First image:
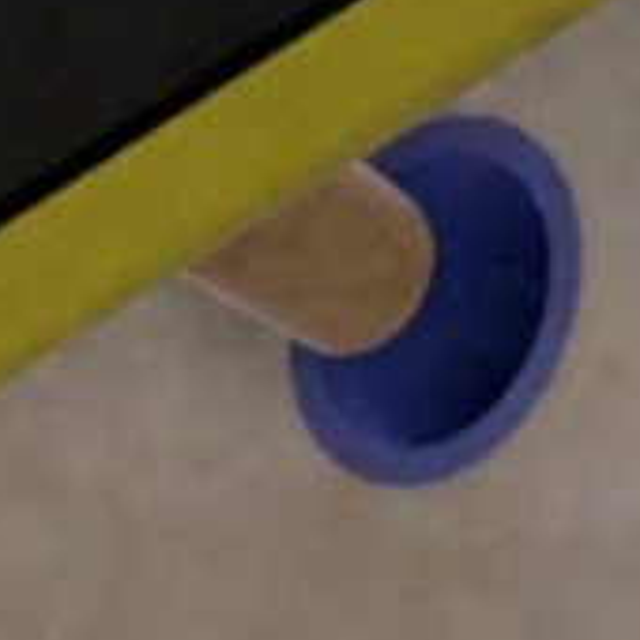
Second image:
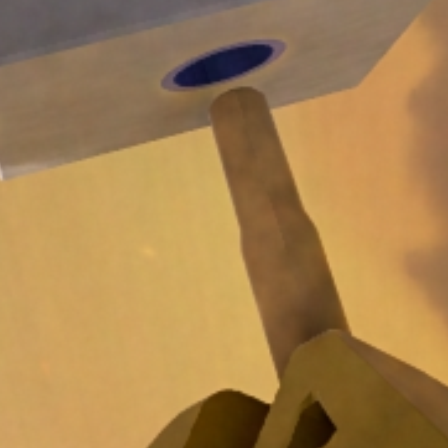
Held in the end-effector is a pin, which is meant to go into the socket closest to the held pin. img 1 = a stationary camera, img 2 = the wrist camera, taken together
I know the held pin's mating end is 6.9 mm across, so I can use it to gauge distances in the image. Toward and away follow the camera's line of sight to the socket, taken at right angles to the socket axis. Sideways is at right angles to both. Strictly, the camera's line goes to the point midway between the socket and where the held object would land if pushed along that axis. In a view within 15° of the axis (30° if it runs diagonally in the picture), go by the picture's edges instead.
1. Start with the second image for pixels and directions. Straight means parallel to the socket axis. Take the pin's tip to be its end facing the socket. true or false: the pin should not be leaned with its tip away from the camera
true
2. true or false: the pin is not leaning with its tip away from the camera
false
